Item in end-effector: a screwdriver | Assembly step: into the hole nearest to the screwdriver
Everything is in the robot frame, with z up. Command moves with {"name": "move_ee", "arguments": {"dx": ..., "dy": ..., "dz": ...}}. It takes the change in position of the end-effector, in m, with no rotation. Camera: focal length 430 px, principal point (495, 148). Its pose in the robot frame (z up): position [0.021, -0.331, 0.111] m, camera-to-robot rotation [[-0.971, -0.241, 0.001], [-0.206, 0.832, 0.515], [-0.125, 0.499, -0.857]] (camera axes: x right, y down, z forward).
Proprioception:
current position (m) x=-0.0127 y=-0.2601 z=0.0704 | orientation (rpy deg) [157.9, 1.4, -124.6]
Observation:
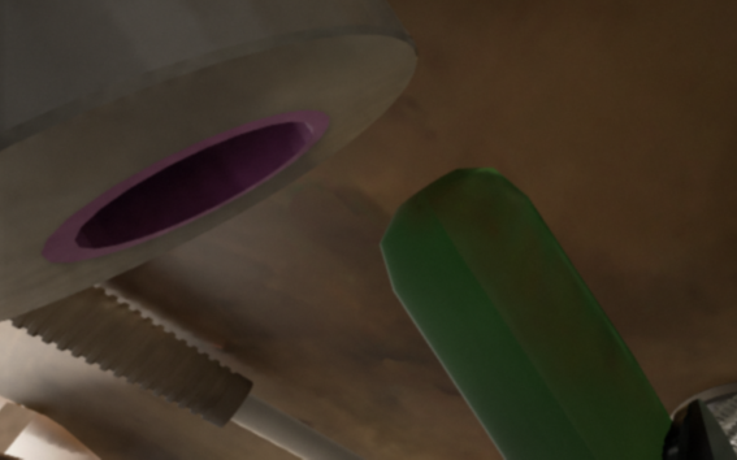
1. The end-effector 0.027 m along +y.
{"name": "move_ee", "arguments": {"dx": 0.0000, "dy": 0.0270, "dz": 0.0000}}
